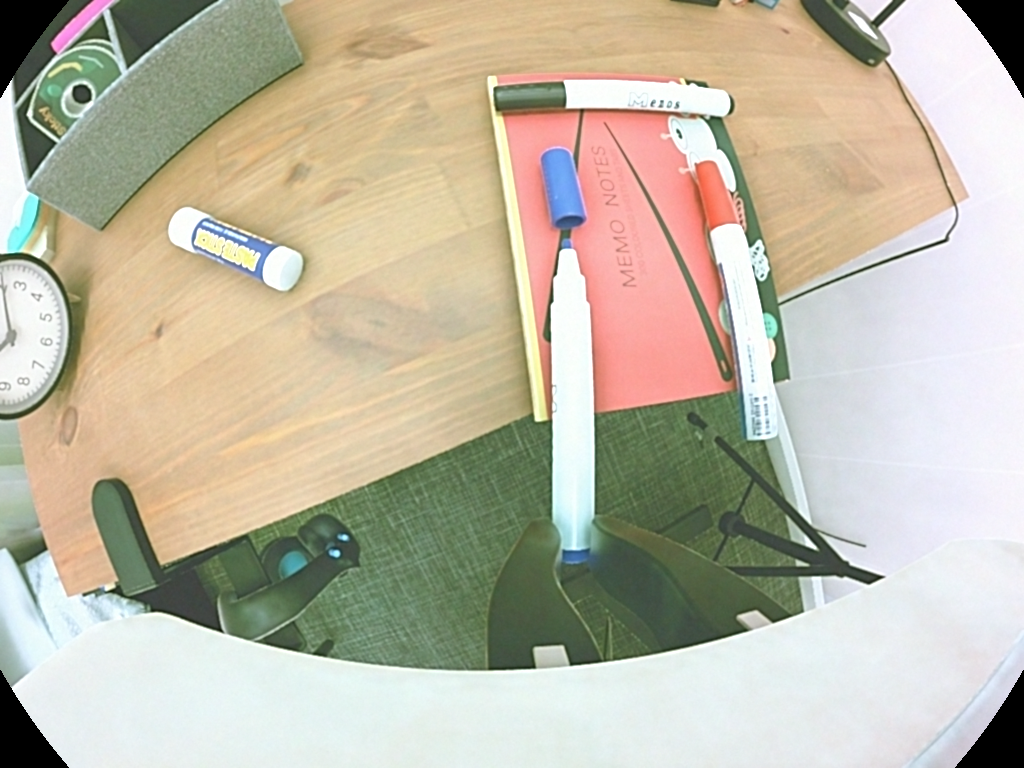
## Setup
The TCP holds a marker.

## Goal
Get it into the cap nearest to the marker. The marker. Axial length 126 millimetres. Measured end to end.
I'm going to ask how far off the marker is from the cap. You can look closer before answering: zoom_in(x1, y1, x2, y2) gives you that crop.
zoom_in(490, 190, 610, 310)
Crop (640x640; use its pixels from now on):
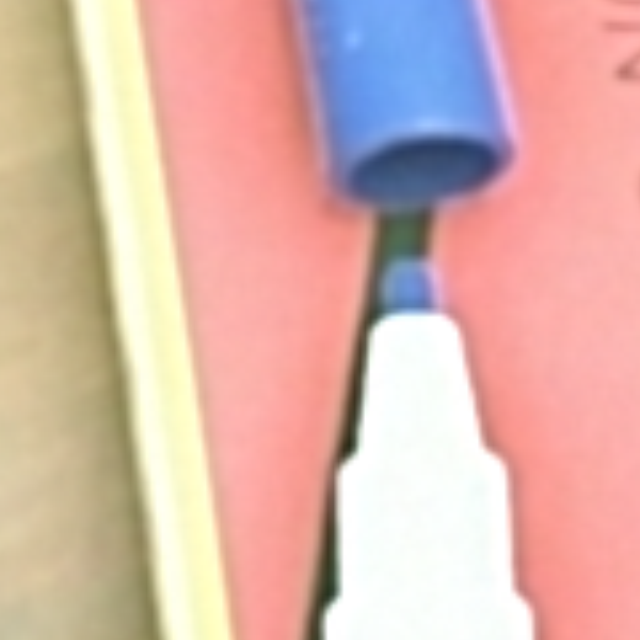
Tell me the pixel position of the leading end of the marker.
(410, 268)
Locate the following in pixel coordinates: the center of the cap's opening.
(423, 170)
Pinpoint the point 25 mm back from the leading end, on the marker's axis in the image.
(424, 565)
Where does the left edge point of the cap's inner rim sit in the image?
(345, 184)
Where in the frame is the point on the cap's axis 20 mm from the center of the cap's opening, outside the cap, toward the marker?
(467, 407)
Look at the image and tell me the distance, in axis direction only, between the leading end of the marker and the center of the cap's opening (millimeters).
7 mm
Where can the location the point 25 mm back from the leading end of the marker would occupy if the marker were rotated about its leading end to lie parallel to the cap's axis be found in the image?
(463, 574)
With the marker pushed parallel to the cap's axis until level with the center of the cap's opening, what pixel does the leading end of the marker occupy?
(394, 184)
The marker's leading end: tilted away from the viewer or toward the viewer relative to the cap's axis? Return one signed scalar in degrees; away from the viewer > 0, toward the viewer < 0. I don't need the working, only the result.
7
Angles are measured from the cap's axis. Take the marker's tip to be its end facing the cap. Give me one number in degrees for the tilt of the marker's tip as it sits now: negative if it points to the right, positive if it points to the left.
-6°
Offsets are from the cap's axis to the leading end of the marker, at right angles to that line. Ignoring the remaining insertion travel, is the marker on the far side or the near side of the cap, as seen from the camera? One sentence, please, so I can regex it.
It is on the far side.
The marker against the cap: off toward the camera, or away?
away
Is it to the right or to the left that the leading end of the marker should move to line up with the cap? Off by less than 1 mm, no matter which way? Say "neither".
Right
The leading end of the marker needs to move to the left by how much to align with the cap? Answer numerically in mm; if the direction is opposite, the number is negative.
-2
